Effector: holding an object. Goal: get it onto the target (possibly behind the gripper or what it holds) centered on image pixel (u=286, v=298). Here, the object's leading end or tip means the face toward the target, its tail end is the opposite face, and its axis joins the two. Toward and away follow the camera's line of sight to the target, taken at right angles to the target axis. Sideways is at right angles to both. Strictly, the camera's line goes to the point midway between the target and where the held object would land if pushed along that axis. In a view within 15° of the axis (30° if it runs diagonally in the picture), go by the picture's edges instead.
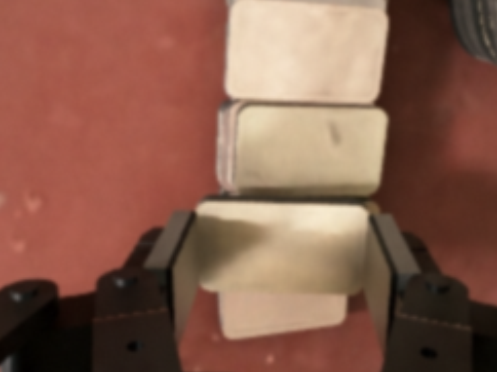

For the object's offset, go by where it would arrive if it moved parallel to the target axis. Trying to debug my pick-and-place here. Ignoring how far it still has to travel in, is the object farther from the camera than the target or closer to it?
Closer

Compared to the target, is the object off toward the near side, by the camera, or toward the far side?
Toward the near side, 41.7 mm.

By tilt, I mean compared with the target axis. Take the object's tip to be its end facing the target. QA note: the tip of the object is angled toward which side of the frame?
Right
